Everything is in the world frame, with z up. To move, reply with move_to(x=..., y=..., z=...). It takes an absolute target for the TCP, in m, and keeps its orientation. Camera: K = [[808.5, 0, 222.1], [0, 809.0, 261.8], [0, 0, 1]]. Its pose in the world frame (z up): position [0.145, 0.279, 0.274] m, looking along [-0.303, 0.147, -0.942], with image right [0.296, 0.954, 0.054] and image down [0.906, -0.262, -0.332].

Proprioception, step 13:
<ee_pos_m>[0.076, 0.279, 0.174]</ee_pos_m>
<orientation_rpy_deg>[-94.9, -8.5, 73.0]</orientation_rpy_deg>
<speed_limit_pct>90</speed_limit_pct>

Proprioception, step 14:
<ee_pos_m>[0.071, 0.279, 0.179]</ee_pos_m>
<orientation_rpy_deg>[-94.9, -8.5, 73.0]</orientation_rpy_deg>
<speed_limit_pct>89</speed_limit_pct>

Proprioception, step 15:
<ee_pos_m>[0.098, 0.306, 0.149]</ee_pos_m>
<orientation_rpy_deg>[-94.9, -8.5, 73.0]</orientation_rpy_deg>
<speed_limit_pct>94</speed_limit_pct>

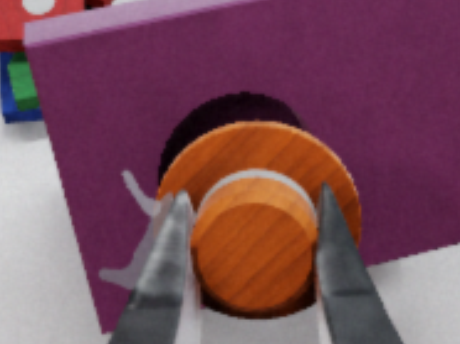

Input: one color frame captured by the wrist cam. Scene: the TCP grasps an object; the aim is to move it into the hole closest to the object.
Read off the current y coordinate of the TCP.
0.306
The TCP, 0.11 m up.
move_to(x=0.098, y=0.306, z=0.259)
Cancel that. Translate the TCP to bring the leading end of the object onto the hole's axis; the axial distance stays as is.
move_to(x=0.102, y=0.311, z=0.145)
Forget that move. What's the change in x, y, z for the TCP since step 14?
[0.027, 0.027, -0.030]
